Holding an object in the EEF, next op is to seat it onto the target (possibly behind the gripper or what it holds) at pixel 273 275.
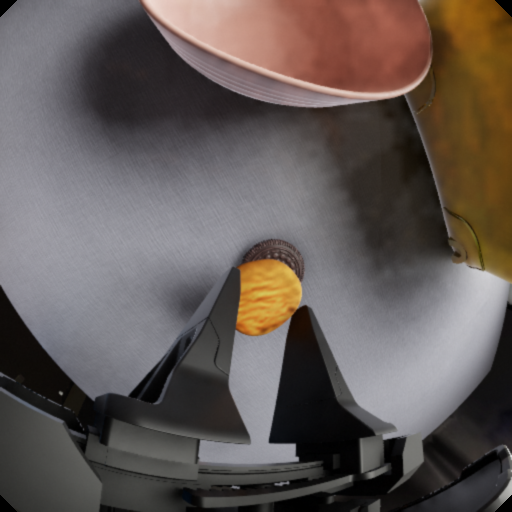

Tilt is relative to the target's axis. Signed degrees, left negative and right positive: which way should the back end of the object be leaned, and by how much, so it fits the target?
-3.3°
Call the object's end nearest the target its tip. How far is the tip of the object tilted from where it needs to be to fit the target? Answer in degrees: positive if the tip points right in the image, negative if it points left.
-3.3°
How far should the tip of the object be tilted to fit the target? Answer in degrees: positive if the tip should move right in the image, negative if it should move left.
+3.3°
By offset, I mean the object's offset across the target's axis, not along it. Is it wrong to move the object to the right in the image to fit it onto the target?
No
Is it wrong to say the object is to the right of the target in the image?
Yes
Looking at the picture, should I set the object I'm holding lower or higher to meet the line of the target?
higher
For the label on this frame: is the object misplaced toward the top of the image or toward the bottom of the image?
Bottom
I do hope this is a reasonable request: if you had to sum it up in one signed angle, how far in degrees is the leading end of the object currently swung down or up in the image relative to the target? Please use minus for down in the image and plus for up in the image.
+7.1°
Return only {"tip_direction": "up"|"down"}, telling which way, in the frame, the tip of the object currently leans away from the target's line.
{"tip_direction": "up"}
